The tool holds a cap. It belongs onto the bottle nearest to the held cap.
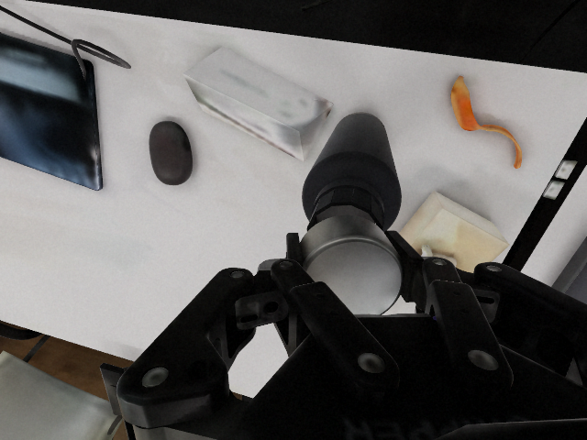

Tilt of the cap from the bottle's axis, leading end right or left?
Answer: left
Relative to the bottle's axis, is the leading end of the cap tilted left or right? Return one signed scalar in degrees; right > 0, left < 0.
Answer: -12.8
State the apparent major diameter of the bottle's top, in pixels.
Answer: 77 px
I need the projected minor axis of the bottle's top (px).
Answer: 65 px
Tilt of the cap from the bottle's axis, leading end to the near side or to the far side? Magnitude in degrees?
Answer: far side, 4.8°
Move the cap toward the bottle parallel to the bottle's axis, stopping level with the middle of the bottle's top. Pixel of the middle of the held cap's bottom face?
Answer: x=345, y=242
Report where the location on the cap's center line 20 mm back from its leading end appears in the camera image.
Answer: x=349, y=279
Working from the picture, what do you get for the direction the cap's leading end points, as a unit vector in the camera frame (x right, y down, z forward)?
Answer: [-0.01, -0.39, 0.92]
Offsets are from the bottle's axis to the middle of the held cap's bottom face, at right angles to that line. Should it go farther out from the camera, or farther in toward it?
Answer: Farther in toward the camera, 3.7 mm.
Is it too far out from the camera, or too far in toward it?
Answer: Too far out from the camera, 3.7 mm.
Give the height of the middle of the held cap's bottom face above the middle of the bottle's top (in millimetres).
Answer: 16.8 mm
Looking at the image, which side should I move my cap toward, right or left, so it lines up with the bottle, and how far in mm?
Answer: Left, 1.1 mm
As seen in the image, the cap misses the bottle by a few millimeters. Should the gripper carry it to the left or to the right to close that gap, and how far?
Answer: To the left, 1.1 mm
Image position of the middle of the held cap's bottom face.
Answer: x=343, y=258
